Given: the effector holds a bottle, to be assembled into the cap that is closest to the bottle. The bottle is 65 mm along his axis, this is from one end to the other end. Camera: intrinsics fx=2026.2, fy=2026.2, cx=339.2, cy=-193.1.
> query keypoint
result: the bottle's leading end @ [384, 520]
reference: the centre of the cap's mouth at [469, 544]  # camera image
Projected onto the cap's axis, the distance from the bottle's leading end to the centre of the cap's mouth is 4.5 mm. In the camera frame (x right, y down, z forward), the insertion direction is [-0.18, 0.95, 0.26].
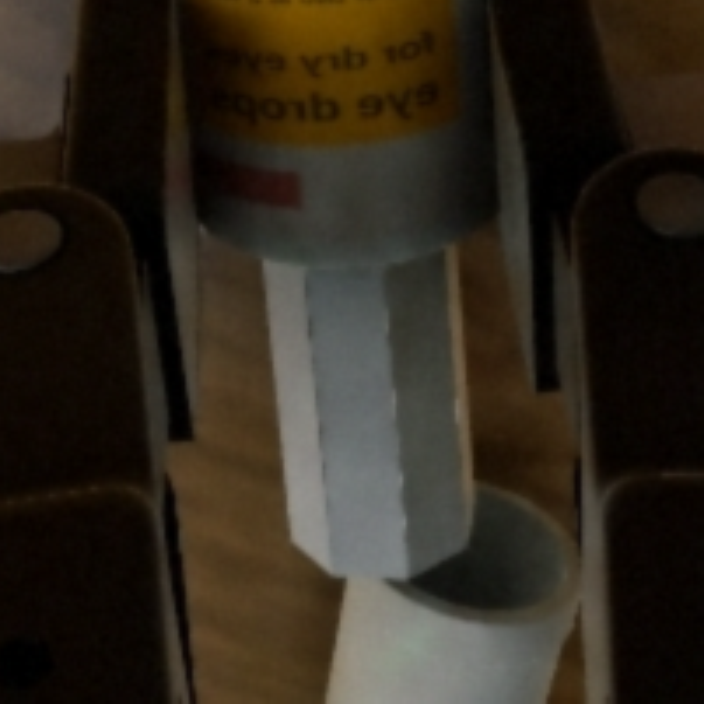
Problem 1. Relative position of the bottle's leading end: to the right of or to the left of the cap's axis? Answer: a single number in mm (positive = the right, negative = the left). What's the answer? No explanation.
-7.1

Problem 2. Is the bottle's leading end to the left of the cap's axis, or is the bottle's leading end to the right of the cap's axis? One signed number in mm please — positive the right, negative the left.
-7.1

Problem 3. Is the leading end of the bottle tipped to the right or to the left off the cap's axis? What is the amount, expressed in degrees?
right, 15°

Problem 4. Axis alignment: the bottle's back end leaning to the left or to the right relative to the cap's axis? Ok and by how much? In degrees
left, 15°

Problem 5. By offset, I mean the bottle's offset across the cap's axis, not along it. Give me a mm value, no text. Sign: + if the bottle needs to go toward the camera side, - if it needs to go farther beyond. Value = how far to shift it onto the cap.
-6.5

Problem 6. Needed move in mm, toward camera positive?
-6.5 mm

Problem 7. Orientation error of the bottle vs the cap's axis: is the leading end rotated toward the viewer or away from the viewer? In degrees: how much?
away, 4°

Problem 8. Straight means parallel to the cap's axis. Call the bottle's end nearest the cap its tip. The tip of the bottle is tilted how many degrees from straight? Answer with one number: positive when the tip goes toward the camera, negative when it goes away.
-4°
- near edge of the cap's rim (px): [457, 605]
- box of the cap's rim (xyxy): [371, 485, 566, 609]
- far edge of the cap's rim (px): [479, 489]
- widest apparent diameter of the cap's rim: 200 px
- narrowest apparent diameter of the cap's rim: 116 px
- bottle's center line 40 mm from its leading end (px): [343, 58]
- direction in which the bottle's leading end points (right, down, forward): [0.08, 0.95, 0.29]
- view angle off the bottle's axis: 54°
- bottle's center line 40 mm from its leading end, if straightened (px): [485, 60]
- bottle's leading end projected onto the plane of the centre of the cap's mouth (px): [373, 568]
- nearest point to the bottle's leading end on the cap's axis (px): [480, 498]
